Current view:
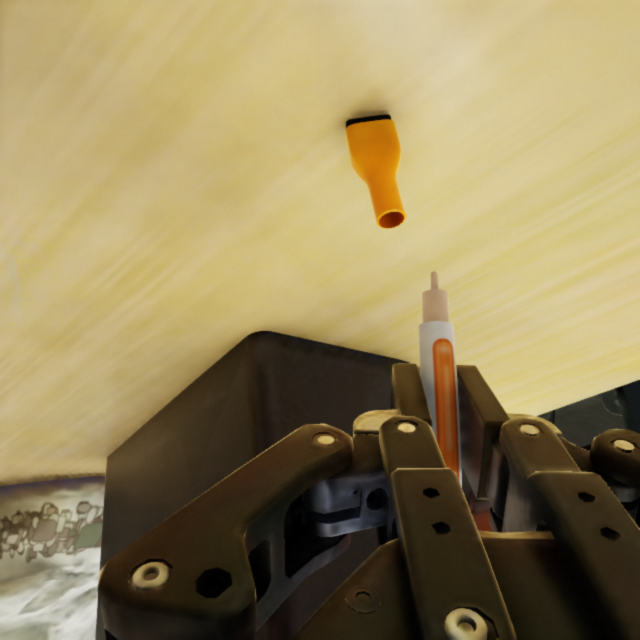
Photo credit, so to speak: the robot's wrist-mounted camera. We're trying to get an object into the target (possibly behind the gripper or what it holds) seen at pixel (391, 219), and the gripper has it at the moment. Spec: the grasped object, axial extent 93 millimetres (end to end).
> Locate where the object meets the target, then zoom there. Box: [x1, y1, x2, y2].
[280, 100, 590, 410]
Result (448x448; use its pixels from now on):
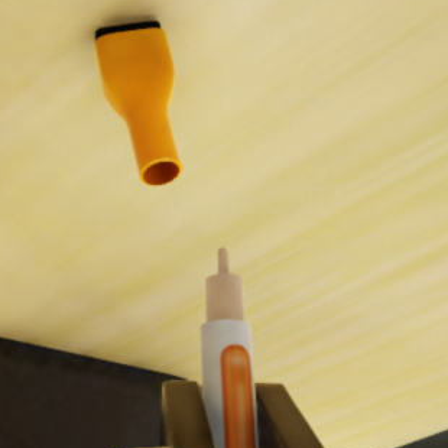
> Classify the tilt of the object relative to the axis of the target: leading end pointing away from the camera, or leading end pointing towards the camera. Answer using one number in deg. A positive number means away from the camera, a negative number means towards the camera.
-7
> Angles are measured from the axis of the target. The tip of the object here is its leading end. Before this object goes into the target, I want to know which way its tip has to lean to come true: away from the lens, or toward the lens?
Away from the lens
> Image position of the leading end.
(222, 247)
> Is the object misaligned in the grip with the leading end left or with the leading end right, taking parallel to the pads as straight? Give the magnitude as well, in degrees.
1° right
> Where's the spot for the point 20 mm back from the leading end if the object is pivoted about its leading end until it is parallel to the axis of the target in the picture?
(245, 330)
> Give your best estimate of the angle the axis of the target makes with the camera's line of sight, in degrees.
53
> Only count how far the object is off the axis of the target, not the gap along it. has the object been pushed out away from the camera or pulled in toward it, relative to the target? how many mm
pulled in toward the camera, 8 mm
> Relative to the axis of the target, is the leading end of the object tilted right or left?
right
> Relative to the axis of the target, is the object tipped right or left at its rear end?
left
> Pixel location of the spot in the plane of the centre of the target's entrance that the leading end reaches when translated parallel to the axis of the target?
(193, 142)
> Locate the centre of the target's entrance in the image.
(160, 173)
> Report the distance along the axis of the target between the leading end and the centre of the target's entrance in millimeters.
29 mm
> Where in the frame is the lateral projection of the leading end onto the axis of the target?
(186, 275)
